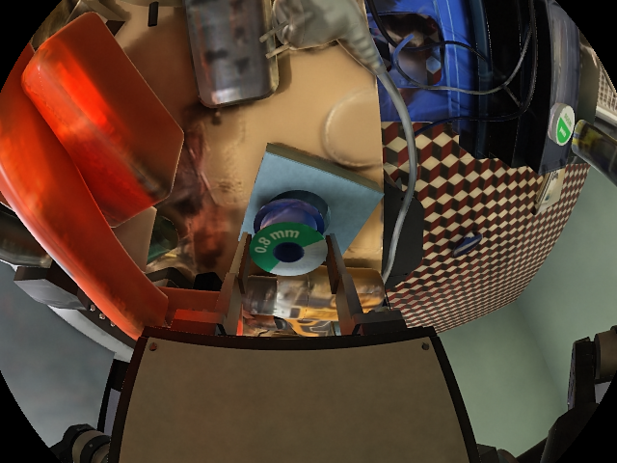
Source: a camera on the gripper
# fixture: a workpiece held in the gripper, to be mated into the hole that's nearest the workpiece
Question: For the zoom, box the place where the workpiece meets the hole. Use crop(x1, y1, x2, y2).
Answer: crop(220, 150, 360, 290)
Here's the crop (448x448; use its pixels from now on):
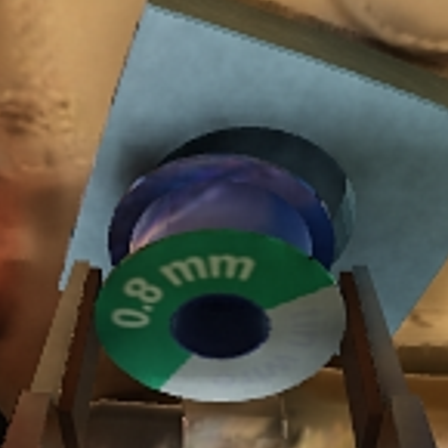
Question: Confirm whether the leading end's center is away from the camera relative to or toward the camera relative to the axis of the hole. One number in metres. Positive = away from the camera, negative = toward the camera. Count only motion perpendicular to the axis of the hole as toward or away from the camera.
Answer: -0.003
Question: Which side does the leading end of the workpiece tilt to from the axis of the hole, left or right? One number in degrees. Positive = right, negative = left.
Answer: 2.0
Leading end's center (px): (221, 245)
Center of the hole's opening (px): (246, 221)
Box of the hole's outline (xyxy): [136, 126, 355, 301]
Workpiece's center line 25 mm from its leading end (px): (220, 320)
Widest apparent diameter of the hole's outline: 219 px
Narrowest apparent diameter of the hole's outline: 173 px
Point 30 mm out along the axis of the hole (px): (252, 299)
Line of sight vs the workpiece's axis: 42.5°
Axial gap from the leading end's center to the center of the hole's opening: 0.013 m
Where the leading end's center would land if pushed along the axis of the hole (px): (220, 213)
